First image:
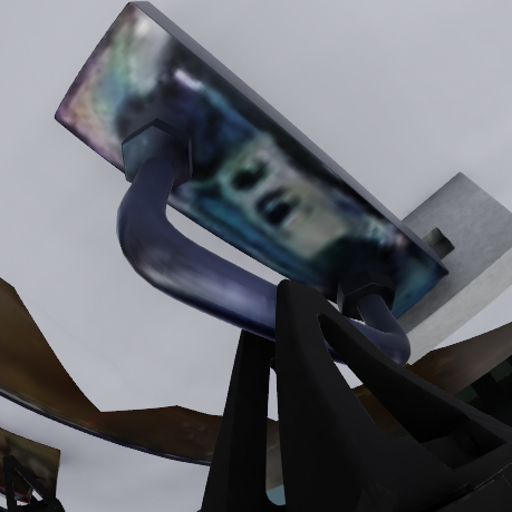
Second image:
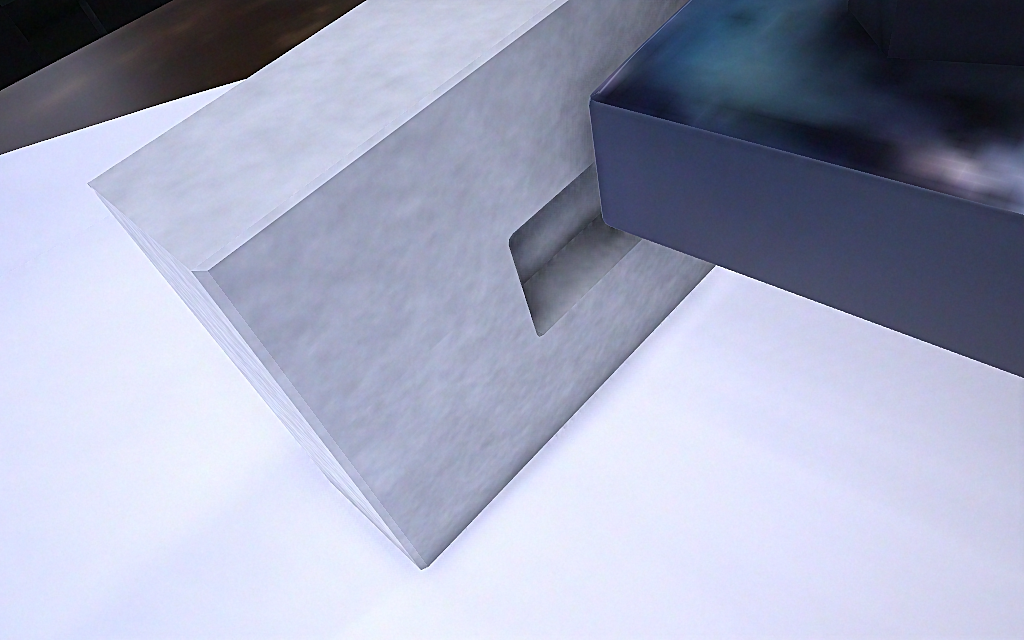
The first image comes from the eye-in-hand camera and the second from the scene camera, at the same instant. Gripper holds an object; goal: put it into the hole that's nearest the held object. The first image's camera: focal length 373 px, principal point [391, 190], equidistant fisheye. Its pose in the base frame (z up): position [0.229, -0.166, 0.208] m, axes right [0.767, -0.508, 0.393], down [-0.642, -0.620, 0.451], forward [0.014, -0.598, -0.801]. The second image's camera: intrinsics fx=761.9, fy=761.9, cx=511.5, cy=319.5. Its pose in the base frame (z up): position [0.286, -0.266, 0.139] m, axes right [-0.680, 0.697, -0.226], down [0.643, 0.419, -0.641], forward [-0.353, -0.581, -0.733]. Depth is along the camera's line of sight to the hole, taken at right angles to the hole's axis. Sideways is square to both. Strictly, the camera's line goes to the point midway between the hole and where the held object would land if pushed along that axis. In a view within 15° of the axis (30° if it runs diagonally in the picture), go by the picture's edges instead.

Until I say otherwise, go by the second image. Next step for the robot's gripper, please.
Swing the object's tail end 4° toward the bottom of the picture and 6° to the near side, pivoting on its leading end. Turn it 3° counterclockwise, as seen from its tail end. Shift the object 20.8 mm toward the bottom of the picture and 7.0 mm to the far side. Then push it straight in.

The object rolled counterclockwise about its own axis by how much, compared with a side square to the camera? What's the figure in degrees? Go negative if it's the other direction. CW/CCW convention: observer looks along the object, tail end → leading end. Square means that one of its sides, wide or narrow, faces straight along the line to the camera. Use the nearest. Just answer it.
+35
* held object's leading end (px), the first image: [411, 289]
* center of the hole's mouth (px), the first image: [413, 263]
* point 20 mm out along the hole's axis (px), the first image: [397, 246]
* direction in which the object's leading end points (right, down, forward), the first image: [0.61, 0.54, 0.58]
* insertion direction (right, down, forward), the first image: [0.51, 0.62, 0.60]
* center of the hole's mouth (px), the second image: [624, 199]
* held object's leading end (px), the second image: [676, 76]
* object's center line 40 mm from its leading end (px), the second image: [958, 134]
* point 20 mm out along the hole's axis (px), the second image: [724, 241]
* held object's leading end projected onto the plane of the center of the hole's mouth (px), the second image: [648, 68]
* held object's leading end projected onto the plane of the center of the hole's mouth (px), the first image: [415, 293]
